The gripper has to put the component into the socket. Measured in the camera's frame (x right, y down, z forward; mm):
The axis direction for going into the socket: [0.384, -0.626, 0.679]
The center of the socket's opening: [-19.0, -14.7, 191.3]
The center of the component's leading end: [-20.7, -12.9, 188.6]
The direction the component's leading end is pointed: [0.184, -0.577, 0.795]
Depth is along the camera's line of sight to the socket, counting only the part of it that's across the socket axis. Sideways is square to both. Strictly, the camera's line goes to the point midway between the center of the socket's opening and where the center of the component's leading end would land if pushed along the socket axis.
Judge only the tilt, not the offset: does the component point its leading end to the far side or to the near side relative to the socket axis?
Far side

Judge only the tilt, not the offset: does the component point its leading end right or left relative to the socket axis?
Left

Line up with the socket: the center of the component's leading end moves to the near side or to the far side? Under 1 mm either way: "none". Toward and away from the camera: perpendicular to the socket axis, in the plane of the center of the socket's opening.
none

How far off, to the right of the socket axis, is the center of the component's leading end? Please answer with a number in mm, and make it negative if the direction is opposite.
-1
